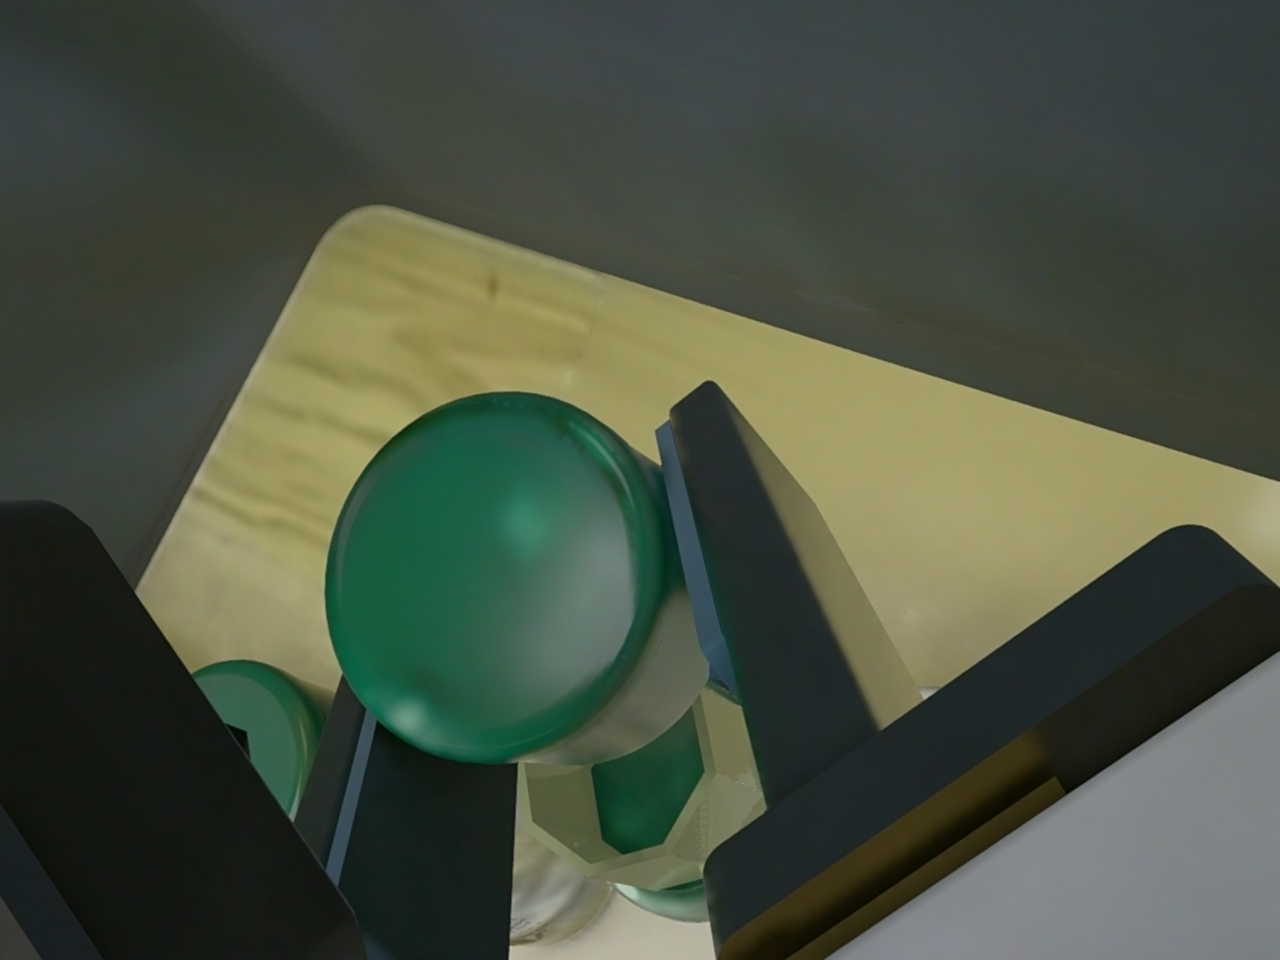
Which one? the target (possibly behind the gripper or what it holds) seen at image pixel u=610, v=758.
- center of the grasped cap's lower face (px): [577, 602]
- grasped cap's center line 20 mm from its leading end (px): [494, 573]
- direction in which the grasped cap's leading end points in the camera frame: [0.35, 0.21, 0.91]
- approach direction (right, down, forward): [0.43, 0.33, 0.84]
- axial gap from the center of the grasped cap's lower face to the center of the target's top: 29.2 mm
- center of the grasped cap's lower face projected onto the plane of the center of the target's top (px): [686, 662]
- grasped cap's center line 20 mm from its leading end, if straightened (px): [480, 548]
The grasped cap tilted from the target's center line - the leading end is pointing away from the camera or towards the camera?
away
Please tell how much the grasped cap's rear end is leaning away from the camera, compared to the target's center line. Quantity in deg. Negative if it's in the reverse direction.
-7
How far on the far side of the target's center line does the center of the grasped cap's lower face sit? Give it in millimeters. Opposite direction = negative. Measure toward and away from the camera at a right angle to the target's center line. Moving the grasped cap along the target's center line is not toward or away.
-4.4
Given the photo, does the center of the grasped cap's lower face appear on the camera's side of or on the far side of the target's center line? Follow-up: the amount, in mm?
camera's side, 4.4 mm
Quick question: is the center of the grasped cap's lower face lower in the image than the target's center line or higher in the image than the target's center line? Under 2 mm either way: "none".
higher
